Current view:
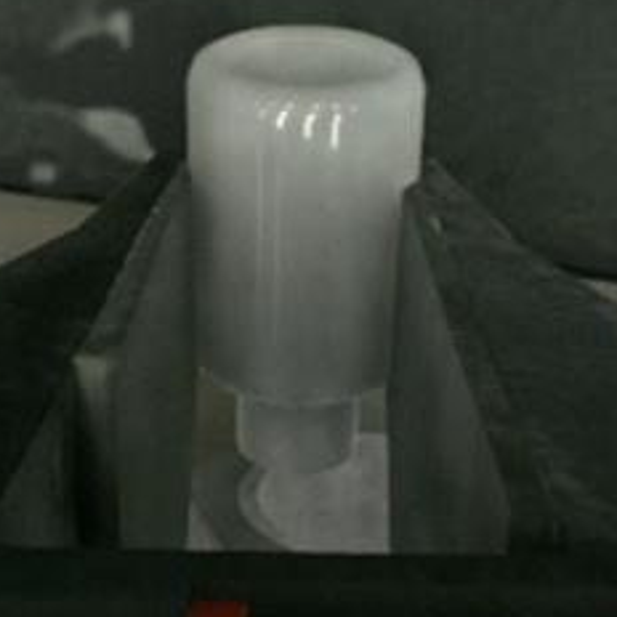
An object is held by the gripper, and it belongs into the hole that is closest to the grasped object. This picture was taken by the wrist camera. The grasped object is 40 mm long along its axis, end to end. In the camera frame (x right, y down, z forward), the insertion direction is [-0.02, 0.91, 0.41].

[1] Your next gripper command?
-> Swing the object's tail end 6 deg away from the camera, pivoting on its leading end. Move the object 8.1 mm right and 2.0 mm away from the camera. Then slide it straight in.
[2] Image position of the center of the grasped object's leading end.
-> [297, 441]
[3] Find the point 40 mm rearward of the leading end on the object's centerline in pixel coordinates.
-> [308, 56]
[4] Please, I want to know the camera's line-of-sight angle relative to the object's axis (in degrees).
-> 57 deg
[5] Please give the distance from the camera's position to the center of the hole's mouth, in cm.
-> 16.1 cm
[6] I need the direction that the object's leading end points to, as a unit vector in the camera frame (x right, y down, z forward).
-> [-0.02, 0.87, 0.50]
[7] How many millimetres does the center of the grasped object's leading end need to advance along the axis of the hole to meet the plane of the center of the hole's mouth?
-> 7.0 mm
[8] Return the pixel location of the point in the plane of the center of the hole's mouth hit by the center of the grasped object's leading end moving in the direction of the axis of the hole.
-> [296, 502]
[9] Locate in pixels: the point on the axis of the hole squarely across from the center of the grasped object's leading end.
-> [378, 434]
